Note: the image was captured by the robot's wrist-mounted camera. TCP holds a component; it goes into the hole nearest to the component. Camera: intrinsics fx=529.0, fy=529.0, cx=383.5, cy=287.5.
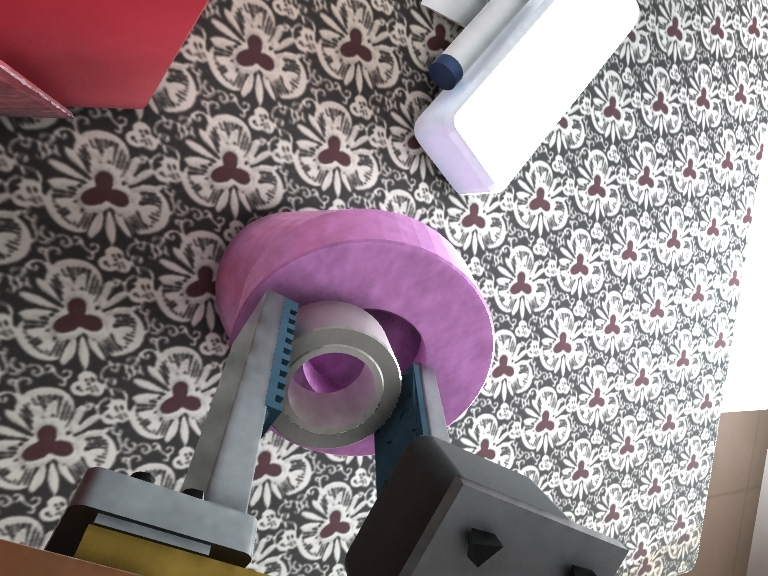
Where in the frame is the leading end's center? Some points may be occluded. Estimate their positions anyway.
(326, 359)

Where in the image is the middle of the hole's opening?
(365, 361)

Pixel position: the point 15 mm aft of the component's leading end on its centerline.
(331, 384)

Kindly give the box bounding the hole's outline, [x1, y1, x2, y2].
[302, 308, 426, 408]

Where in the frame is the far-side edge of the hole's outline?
(367, 408)

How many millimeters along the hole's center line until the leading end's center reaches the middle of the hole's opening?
4.2 mm

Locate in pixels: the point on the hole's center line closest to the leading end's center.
(366, 369)

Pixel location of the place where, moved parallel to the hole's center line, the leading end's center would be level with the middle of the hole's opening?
(326, 351)

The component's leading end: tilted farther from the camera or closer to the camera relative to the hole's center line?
Farther

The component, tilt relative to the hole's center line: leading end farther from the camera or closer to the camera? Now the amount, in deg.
Farther, 8°

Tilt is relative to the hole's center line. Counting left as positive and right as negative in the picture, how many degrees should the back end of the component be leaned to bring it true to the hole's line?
5°

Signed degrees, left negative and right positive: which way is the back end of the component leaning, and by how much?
+5°

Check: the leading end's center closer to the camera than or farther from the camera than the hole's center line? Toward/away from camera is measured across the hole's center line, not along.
Closer

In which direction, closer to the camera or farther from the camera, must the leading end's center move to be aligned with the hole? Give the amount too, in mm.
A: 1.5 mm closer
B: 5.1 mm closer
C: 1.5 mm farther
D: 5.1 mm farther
D

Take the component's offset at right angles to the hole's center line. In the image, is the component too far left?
Yes

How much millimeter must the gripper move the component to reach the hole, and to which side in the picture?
12.0 mm to the right
